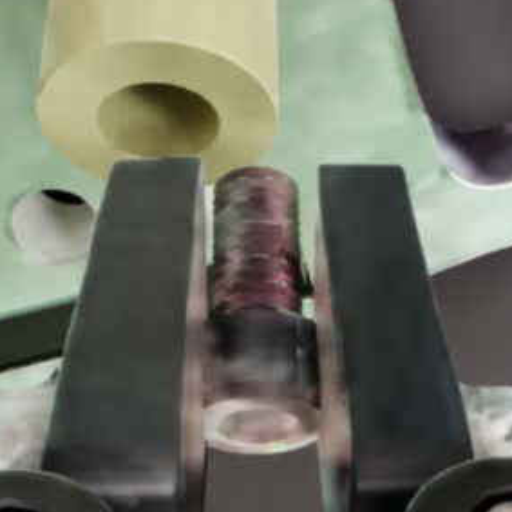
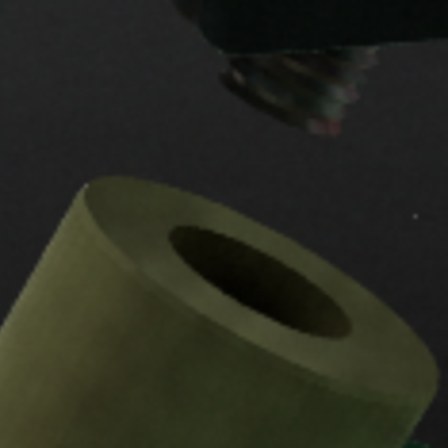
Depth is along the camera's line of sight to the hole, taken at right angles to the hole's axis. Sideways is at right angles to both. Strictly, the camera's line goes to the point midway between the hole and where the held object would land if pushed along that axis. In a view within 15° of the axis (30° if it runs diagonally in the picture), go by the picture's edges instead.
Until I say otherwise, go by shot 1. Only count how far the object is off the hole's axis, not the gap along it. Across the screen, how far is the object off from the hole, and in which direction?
9 mm to the right
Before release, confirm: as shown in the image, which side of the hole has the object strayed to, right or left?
Right
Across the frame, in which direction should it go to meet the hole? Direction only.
left
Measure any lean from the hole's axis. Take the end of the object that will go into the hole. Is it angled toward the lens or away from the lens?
Away from the lens
